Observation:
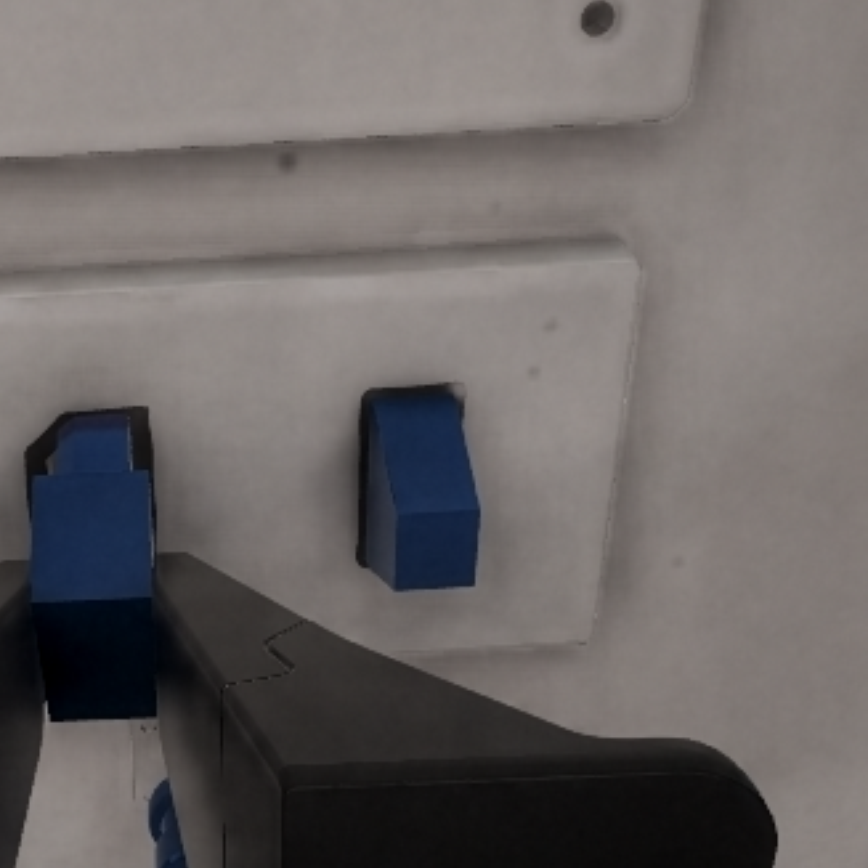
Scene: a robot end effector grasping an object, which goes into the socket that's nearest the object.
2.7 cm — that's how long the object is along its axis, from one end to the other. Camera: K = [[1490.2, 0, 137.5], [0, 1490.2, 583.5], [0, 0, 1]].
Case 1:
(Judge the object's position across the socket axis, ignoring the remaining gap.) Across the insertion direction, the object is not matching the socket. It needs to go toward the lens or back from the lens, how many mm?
Back from the lens, 6.7 mm.

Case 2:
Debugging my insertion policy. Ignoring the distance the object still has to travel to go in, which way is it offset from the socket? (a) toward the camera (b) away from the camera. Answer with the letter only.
a

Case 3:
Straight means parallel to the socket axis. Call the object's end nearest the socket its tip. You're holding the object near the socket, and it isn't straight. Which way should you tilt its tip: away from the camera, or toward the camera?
away

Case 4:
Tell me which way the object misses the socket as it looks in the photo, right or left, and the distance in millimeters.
Right, 0.6 millimeters

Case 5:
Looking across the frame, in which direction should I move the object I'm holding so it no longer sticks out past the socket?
To the left.
